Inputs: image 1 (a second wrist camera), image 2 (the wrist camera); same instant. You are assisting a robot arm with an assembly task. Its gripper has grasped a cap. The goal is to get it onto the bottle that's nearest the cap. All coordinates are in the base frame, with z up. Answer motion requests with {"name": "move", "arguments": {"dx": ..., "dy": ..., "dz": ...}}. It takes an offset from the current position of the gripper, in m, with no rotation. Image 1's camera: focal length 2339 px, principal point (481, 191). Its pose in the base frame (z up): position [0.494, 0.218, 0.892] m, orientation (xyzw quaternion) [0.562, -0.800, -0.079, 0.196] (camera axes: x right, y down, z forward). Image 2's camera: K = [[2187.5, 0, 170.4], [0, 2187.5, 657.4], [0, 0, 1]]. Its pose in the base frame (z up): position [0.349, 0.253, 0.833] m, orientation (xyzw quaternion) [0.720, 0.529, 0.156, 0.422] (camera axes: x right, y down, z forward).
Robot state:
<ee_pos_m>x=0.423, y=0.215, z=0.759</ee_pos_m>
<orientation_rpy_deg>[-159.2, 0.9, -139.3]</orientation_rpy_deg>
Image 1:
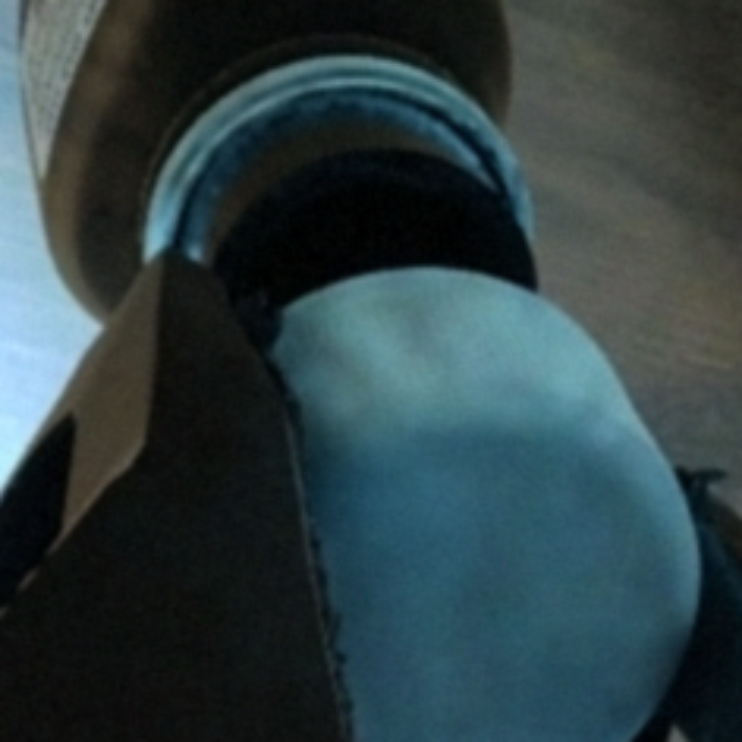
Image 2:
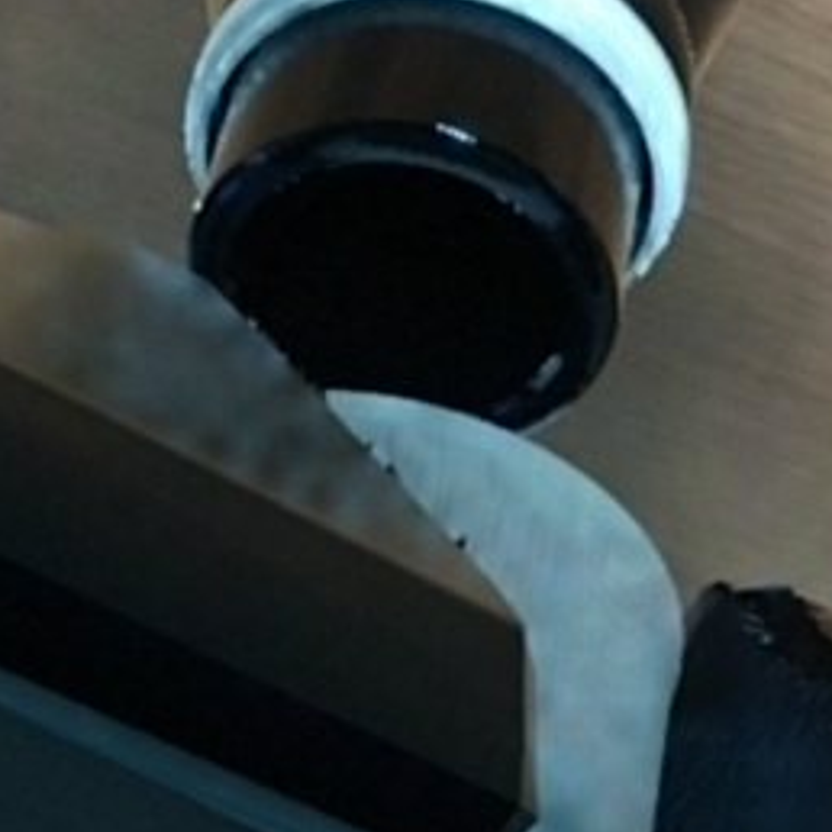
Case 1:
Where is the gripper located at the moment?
x=0.423, y=0.215, z=0.759
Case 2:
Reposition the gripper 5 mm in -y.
{"name": "move", "arguments": {"dx": 0.000, "dy": -0.005, "dz": 0.000}}
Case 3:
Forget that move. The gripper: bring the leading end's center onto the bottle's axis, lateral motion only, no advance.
{"name": "move", "arguments": {"dx": 0.001, "dy": -0.003, "dz": 0.000}}
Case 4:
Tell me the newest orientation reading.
[-159.2, 0.9, -139.3]
